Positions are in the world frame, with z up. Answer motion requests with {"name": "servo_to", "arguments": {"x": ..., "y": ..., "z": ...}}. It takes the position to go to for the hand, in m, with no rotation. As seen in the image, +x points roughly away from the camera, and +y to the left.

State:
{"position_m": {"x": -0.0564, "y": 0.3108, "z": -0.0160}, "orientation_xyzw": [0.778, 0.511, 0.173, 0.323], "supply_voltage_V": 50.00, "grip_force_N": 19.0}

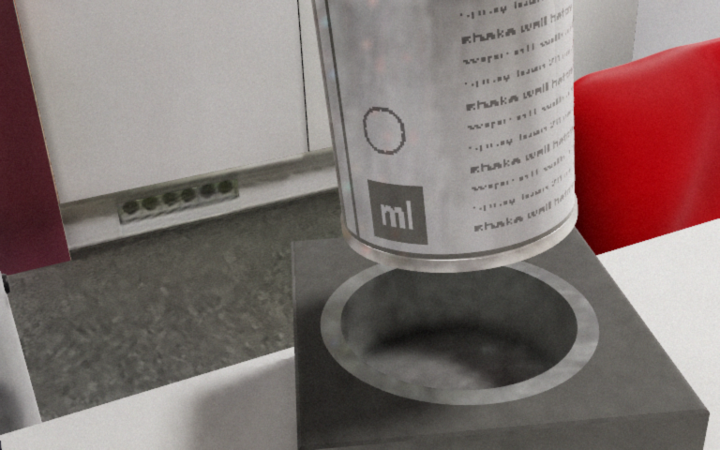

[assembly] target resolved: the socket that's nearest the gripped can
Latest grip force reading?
19.0 N
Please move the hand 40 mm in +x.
{"name": "servo_to", "arguments": {"x": -0.0164, "y": 0.3108, "z": -0.0160}}
